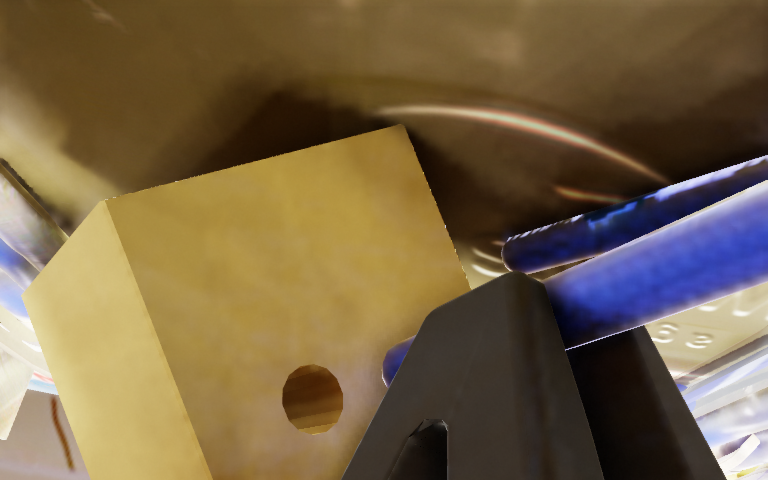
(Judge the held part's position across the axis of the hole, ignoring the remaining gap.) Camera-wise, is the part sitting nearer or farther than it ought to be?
farther

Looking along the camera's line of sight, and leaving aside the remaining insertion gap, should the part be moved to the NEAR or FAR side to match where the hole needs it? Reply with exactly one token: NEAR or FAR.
NEAR

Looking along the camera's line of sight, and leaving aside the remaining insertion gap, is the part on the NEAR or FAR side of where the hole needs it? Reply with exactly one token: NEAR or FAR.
FAR

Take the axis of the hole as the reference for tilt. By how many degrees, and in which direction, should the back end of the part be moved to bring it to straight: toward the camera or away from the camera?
1.9°, toward the camera

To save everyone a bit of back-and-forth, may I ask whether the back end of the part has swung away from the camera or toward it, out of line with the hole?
Away

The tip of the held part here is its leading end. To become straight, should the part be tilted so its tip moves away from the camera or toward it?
It should be tilted so its tip moves away from the camera.

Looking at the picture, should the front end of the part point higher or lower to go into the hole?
higher

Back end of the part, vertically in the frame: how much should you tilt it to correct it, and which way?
4.4°, down
